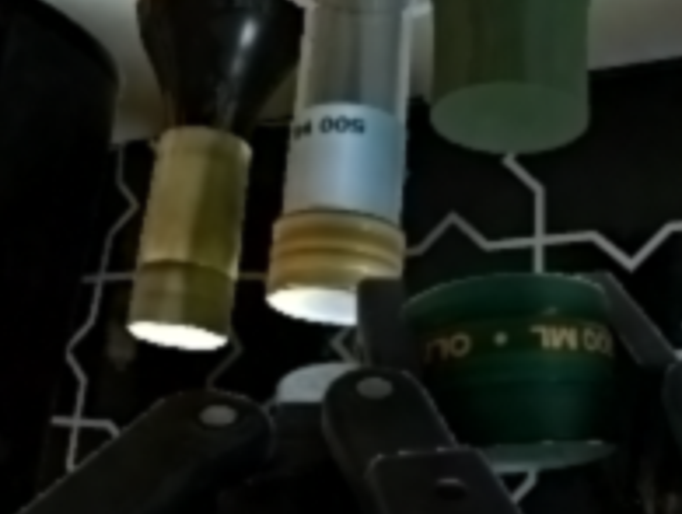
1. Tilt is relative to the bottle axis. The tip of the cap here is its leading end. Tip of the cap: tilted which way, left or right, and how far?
7° to the left

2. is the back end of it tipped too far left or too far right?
right

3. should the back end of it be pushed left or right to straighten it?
left
